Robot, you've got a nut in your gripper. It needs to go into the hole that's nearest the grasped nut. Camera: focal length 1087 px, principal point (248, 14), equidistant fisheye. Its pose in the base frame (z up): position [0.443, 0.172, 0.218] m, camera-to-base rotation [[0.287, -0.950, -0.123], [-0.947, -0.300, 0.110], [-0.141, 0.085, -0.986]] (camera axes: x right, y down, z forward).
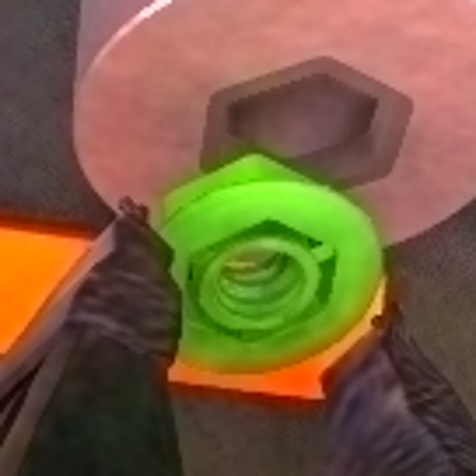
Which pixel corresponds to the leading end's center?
(244, 231)

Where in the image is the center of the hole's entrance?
(305, 137)

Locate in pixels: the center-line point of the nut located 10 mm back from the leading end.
(257, 276)

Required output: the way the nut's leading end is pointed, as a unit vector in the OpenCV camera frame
[-0.17, -0.44, 0.88]

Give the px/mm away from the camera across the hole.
4.2

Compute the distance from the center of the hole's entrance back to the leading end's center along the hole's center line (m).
0.0168

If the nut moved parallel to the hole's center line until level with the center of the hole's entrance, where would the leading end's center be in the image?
(238, 143)

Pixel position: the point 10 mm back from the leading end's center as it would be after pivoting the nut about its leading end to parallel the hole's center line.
(248, 290)

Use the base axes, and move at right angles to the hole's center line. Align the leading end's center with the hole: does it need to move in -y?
Yes

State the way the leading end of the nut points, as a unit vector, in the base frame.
[0.26, 0.39, -0.88]

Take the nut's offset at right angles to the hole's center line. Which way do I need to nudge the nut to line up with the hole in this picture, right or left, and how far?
Right, 10.3 mm

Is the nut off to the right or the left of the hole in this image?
The left

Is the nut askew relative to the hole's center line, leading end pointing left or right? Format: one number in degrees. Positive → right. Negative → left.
-8

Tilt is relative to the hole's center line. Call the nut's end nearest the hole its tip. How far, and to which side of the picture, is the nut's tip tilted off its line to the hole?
8° to the left

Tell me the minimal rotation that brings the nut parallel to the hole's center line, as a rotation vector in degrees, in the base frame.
[0, -16, -7]

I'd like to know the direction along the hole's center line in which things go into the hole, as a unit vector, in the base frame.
[0.54, 0.34, -0.77]

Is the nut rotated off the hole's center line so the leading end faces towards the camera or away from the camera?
Away

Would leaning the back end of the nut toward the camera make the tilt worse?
Yes
